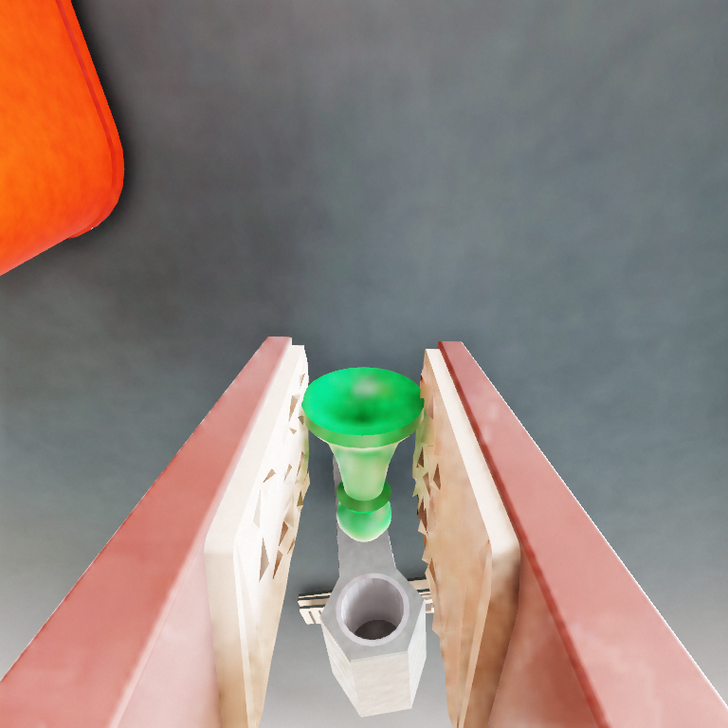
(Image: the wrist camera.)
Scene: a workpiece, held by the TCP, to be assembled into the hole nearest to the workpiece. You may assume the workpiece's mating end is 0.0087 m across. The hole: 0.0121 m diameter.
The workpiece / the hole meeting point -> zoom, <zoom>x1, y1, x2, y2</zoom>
<zoom>230, 388, 570, 728</zoom>
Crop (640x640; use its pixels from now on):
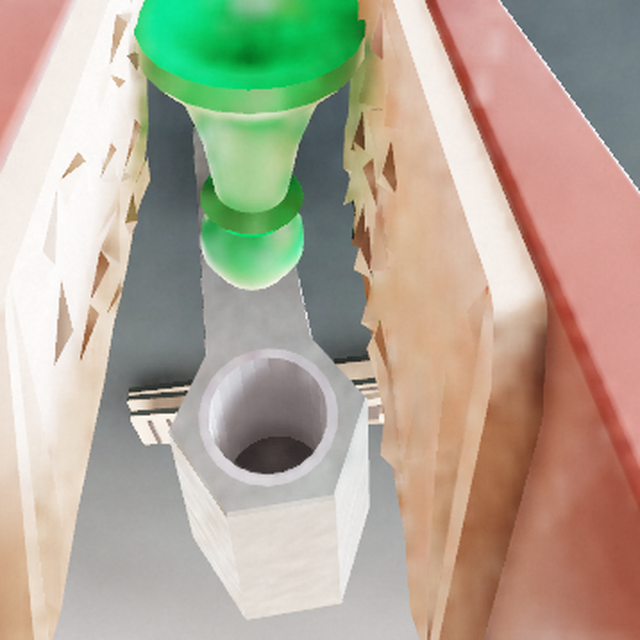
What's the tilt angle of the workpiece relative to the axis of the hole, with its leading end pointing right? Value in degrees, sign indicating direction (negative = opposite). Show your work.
Leading end at [252, 268]
20 mm back along its center line: [250, 87]
If it were straight, that would be at [231, 98]
The difference has a component of 20.3 px right
At about 13.14 px/mm, that's 20.3 / 13.14 = 1.5 mm
Its back end leans asin(1.5 / 20) = 4° that way, so its leading end points left
So: -4
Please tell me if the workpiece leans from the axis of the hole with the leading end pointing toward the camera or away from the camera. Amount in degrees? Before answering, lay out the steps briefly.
Leading end at [252, 268]
20 mm back along its center line: [250, 87]
If it were straight, that would be at [231, 98]
The difference has a component of 10.1 px away from the camera
At about 8.78 px/mm, that's 10.1 / 8.78 = 1.2 mm
Its back end leans asin(1.2 / 20) = 3° that way, so its leading end points toward the camera
So: Toward, 3°
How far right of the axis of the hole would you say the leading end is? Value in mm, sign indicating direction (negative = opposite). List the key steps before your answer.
Leading end at [252, 268], hole at [268, 412]
Gap along the axis ≈ 22.8 mm
Pushed straight in, it lands at [270, 412]
Its miss has a component of 1.8 px right
Scale that way ≈ 9.81 px/mm
Offset = 1.8 / 9.81 = 0.2 mm
So: +0.2
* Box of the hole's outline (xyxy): [208, 357, 327, 474]
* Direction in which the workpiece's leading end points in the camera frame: [0.01, 0.87, 0.48]
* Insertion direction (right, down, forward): [0.08, 0.84, 0.54]
